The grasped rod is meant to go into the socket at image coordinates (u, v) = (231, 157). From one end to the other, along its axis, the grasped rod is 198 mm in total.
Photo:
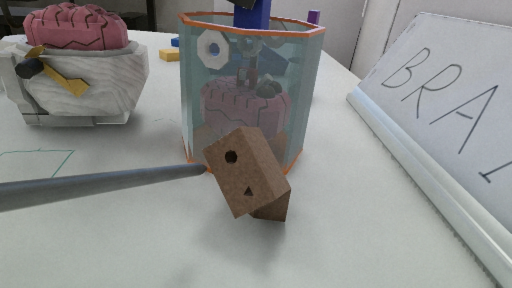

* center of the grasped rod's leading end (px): (205, 168)
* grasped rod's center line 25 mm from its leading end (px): (175, 172)
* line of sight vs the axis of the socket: 27°
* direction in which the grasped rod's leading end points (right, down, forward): [0.34, 0.00, 0.94]
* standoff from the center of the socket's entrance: 9 mm
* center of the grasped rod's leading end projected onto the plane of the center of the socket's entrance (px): (214, 166)
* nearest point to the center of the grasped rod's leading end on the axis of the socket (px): (223, 158)
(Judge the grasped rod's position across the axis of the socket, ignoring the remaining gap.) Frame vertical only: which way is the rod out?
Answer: Toward the bottom
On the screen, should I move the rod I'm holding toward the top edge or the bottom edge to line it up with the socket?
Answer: top
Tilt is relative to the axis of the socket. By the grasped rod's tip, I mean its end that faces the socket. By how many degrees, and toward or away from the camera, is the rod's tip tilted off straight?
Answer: 2 degrees, away from the camera.
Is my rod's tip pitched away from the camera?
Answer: Yes.
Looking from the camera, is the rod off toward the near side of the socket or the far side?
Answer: Far side
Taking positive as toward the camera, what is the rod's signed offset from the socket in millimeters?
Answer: -11 mm
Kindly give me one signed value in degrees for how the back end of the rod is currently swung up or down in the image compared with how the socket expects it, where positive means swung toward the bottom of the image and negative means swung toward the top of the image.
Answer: -2°
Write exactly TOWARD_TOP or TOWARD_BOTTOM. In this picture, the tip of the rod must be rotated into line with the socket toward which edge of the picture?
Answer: TOWARD_TOP
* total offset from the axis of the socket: 11 mm
